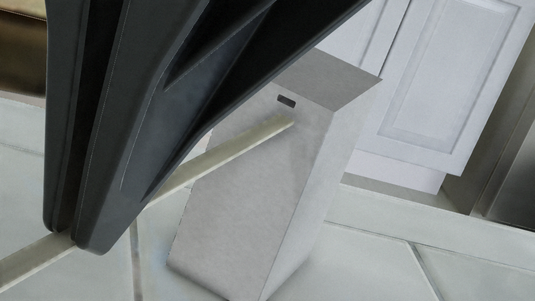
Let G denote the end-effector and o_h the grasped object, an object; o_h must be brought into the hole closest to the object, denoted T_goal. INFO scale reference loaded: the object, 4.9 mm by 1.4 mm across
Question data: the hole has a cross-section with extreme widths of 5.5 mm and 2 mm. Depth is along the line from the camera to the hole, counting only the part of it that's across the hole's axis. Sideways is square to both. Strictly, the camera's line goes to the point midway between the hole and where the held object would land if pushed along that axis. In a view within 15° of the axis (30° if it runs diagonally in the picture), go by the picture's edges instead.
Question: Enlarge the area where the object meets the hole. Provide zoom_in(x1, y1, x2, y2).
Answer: zoom_in(250, 70, 350, 170)
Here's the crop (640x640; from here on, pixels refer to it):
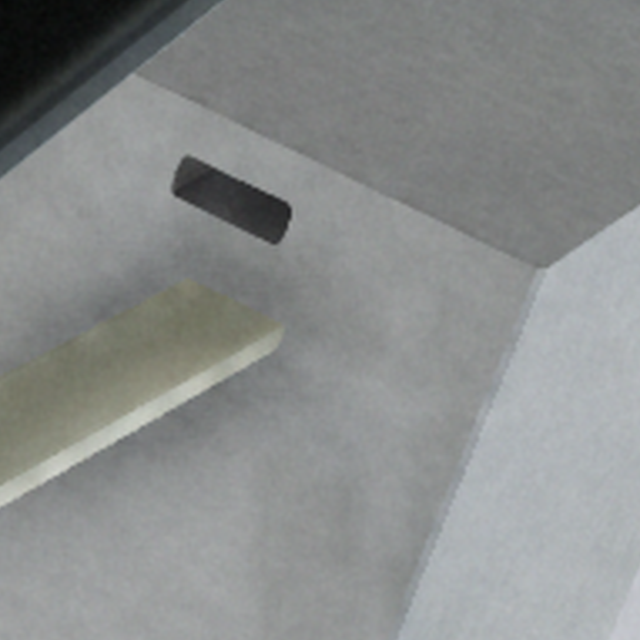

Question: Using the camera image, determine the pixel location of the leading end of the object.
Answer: (229, 314)

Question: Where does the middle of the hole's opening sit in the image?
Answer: (231, 199)

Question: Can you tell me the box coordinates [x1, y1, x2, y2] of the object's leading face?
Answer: [174, 276, 286, 352]

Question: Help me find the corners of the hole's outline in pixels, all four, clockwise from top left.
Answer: (183, 152), (295, 206), (279, 247), (168, 193)

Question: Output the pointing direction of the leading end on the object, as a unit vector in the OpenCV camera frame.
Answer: [0.37, -0.23, 0.90]

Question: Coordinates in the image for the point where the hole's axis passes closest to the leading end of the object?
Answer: (171, 233)

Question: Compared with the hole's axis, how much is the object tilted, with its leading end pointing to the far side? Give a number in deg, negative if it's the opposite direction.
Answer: +1

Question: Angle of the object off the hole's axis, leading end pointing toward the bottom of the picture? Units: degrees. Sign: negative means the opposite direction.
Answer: +1

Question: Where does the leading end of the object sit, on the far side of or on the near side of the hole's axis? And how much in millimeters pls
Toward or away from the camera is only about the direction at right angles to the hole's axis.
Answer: 0 mm
